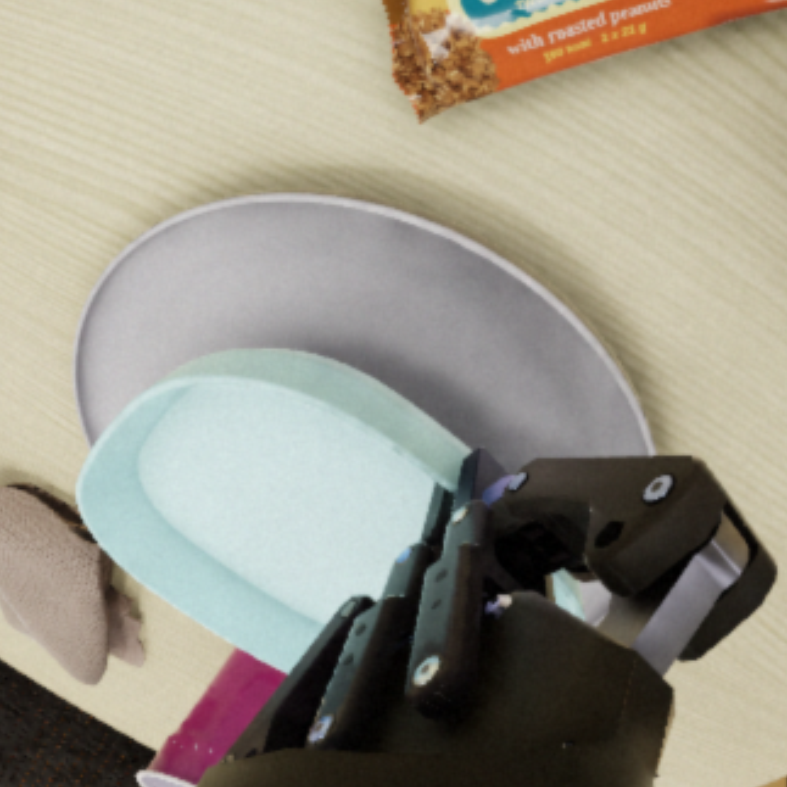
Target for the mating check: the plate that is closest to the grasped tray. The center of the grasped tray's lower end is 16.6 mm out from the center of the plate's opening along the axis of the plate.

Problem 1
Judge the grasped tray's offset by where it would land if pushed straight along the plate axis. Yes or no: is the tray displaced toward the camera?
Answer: Yes
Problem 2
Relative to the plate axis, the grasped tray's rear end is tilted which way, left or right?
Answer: Right
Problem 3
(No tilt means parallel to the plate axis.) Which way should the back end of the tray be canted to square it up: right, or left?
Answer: It should be canted left.
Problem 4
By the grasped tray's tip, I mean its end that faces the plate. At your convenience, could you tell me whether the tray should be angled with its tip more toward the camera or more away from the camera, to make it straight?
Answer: Away
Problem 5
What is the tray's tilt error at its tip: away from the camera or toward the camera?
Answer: The tip is off by 6° toward the camera.
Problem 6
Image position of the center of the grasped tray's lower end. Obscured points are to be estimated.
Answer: (333, 522)
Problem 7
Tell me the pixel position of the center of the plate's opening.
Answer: (334, 497)
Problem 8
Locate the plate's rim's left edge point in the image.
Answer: (75, 368)
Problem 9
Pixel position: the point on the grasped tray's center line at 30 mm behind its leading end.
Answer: (306, 584)
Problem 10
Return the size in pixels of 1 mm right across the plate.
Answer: 2.4
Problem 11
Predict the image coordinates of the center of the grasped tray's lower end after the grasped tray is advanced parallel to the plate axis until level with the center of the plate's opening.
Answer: (346, 493)
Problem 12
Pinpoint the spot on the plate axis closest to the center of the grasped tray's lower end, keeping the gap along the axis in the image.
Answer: (321, 525)
